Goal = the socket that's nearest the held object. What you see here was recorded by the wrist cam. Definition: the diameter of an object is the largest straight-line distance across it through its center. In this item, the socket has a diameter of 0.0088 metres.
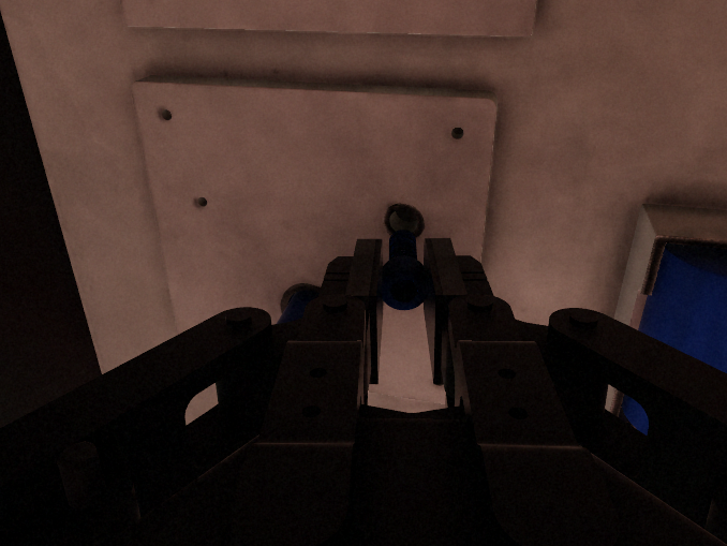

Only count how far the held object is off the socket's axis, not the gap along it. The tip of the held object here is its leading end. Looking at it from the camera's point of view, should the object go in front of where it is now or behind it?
front

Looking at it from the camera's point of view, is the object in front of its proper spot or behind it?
behind

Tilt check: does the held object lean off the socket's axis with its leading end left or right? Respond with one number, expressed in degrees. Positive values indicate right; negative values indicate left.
-10.2

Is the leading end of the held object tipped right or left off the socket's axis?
left
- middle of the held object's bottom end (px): x=402, y=240
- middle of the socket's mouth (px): x=403, y=222
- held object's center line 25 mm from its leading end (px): x=403, y=285
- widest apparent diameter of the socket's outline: 29 px
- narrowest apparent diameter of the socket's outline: 25 px
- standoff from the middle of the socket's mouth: 4.2 mm
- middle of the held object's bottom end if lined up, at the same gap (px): x=401, y=228
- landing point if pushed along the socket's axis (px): x=404, y=234
